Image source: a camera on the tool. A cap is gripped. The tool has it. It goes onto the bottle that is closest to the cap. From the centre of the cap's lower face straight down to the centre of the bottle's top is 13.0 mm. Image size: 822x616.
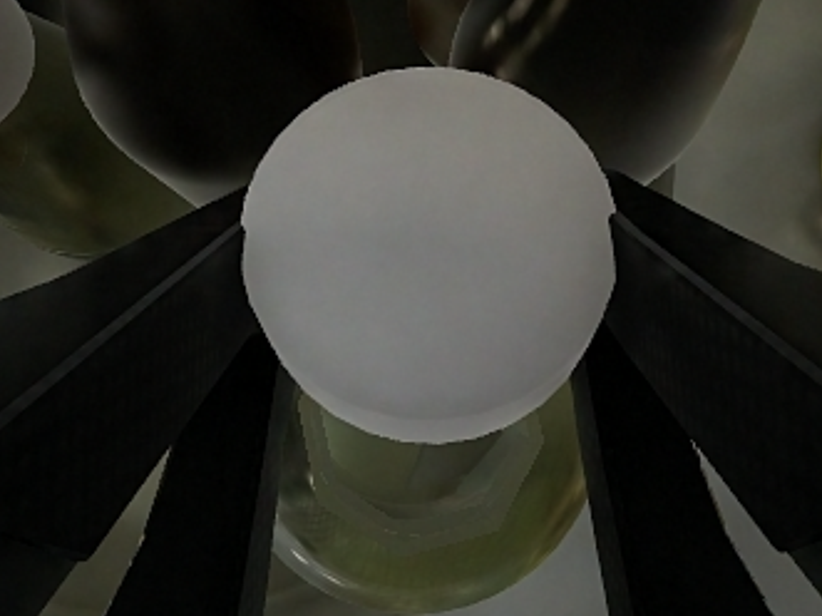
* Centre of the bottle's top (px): (420, 422)
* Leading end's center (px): (429, 270)
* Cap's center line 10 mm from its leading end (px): (428, 223)
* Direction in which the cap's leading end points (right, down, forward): [0.02, 0.52, 0.85]
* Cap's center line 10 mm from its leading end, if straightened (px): (433, 257)
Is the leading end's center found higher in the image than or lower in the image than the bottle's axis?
Higher
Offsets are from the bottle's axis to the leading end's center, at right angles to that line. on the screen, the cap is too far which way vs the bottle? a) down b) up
b
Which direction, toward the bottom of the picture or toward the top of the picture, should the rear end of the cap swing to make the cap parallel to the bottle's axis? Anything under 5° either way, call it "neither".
Down
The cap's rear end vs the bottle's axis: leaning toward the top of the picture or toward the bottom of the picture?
Up
